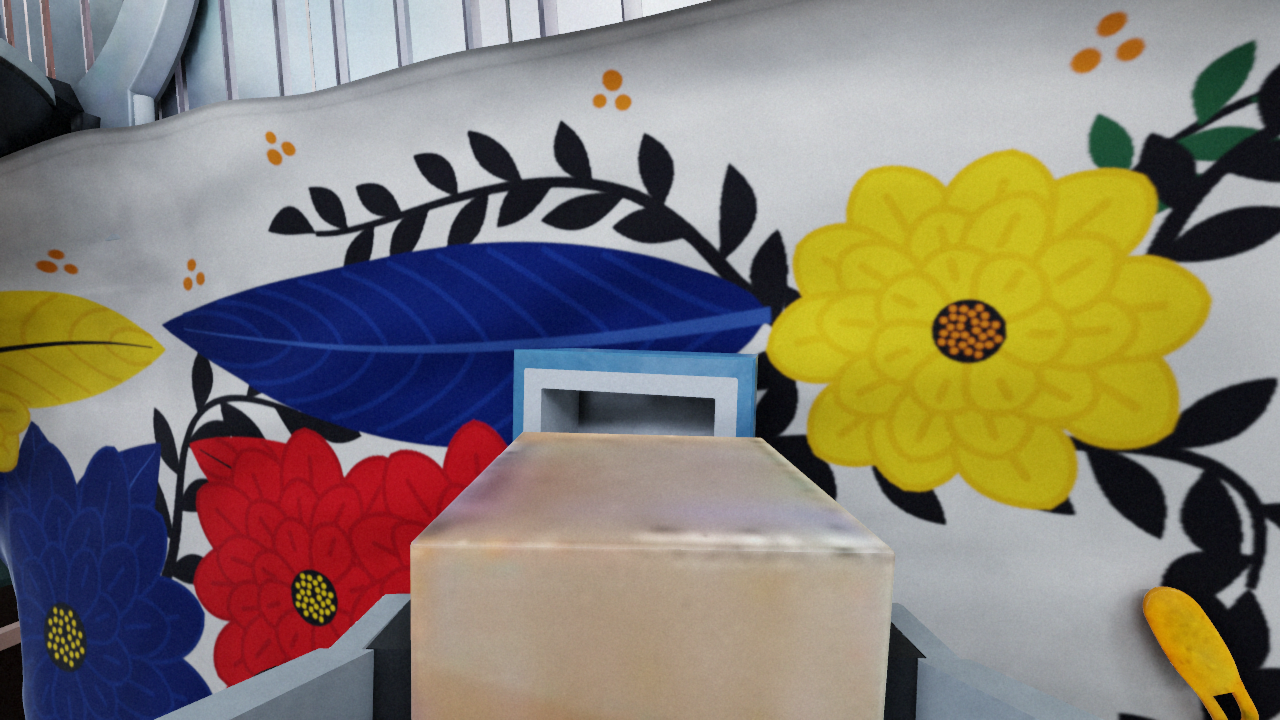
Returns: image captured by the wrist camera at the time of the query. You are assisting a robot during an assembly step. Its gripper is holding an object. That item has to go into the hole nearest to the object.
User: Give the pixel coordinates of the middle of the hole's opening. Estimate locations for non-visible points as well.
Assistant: (621, 482)
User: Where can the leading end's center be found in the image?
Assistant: (639, 550)
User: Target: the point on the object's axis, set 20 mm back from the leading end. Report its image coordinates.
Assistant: (641, 598)
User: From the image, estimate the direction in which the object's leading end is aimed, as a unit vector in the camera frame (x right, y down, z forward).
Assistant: [-0.02, -0.07, 1.00]
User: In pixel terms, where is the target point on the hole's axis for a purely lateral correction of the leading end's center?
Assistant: (580, 522)
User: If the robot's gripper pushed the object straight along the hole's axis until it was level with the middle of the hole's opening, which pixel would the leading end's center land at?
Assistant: (667, 503)
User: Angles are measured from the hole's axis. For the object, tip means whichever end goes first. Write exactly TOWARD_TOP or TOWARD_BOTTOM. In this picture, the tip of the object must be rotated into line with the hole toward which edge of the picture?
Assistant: TOWARD_BOTTOM
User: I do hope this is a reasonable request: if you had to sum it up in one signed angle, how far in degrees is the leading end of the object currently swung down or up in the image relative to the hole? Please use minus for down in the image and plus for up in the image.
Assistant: +2°
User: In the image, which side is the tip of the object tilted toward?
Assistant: Left
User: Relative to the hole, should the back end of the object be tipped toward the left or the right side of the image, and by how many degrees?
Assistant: Toward the left side, 16 degrees
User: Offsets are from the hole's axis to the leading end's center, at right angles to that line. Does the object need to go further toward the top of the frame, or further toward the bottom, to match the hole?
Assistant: Further toward the top
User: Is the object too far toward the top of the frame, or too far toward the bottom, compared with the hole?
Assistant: Too far toward the bottom
